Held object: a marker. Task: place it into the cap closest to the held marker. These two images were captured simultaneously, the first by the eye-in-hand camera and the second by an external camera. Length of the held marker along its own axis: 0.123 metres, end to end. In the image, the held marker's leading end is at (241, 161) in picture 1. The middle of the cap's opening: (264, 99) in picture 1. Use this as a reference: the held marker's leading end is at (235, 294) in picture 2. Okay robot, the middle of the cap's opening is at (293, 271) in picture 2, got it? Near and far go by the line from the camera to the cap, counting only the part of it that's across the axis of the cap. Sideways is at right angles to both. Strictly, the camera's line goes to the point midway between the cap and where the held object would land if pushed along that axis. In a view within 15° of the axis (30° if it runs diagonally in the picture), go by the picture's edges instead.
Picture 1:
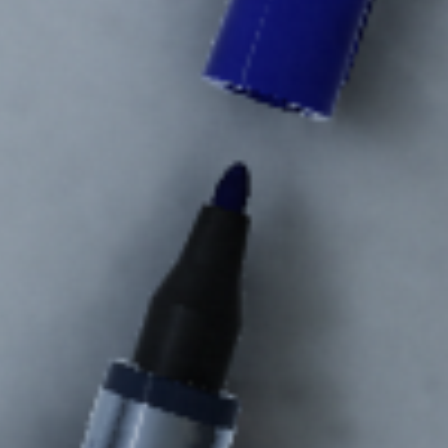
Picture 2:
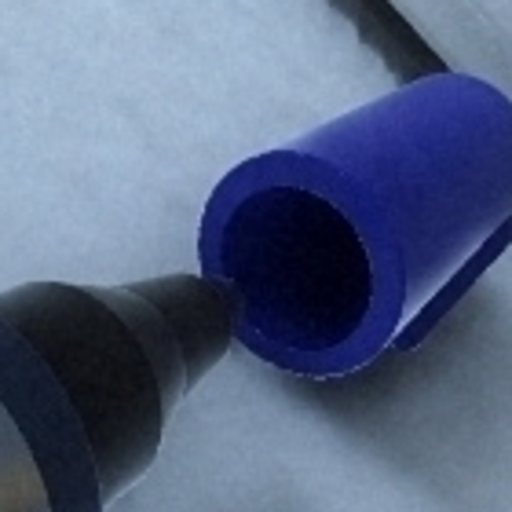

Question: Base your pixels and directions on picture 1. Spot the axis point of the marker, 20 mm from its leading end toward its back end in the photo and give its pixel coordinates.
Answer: (198, 304)
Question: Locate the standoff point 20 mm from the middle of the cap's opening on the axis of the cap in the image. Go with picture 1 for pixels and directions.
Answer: (216, 237)
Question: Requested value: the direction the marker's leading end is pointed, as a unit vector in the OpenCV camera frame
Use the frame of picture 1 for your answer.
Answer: [0.30, -0.95, 0.09]
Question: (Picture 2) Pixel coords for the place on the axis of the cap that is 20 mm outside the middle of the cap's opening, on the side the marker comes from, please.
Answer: (146, 378)
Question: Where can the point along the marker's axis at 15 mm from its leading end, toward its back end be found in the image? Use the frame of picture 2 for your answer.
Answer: (121, 360)
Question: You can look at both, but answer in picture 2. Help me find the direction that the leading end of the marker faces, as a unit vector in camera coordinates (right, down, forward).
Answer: [0.47, -0.40, 0.78]
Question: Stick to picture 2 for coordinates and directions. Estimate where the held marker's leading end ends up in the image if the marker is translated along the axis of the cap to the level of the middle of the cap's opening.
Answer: (296, 251)
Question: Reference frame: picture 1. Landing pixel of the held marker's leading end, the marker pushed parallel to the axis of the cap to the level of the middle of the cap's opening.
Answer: (264, 97)
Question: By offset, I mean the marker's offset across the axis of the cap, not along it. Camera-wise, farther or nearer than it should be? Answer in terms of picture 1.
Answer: Nearer
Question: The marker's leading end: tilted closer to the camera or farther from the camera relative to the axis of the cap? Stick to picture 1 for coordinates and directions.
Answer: farther
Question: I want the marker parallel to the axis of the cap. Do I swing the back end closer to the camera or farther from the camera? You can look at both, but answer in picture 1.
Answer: farther
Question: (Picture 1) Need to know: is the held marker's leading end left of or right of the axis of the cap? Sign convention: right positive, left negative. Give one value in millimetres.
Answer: 0
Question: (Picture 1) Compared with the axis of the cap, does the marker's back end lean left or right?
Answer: right
